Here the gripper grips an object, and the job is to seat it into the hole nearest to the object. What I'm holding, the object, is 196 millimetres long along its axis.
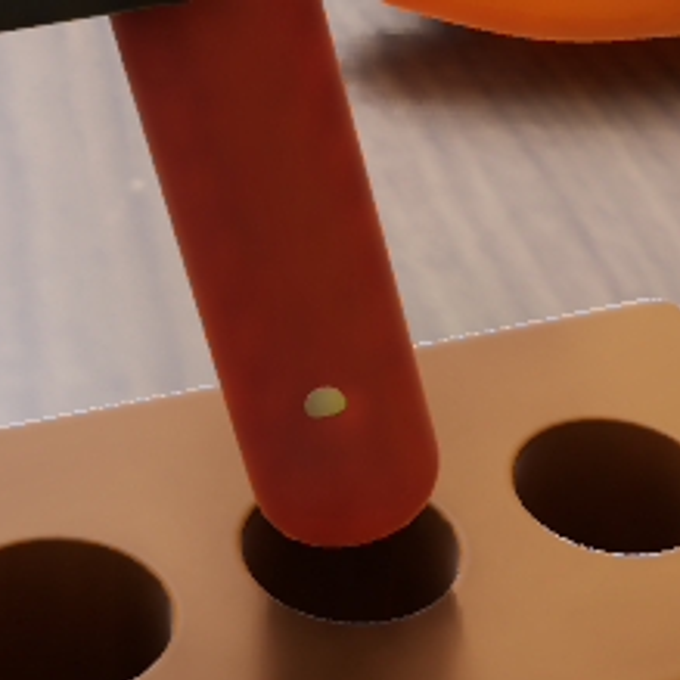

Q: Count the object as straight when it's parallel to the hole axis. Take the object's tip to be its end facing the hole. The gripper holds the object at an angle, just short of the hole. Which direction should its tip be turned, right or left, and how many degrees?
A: Left, 15 degrees

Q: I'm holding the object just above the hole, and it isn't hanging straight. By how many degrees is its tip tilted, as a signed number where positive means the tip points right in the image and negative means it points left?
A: 15°

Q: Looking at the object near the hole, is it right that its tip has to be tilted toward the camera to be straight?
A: Yes
